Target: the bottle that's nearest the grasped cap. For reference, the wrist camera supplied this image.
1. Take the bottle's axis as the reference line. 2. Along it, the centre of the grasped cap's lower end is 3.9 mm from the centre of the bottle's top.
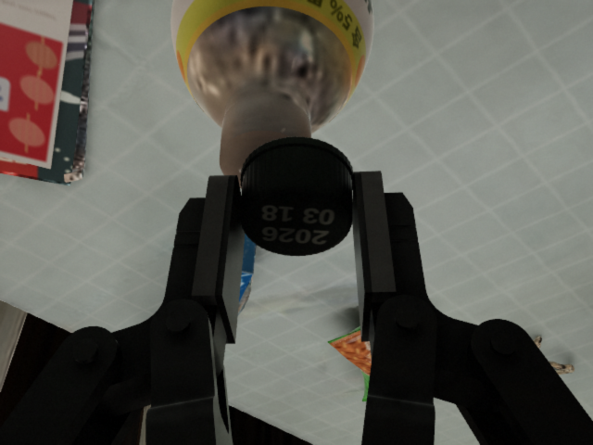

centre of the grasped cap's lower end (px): (297, 177)
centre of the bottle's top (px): (264, 164)
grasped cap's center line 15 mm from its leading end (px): (296, 220)
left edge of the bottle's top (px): (218, 162)
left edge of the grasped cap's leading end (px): (240, 175)
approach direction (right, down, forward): [0.01, -0.78, 0.63]
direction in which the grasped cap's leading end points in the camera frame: [0.01, -0.78, 0.63]
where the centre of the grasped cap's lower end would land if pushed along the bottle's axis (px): (297, 166)
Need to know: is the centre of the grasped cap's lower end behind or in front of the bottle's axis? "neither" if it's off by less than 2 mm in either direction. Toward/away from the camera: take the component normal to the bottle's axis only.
neither
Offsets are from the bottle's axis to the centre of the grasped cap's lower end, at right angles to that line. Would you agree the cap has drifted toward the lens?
No
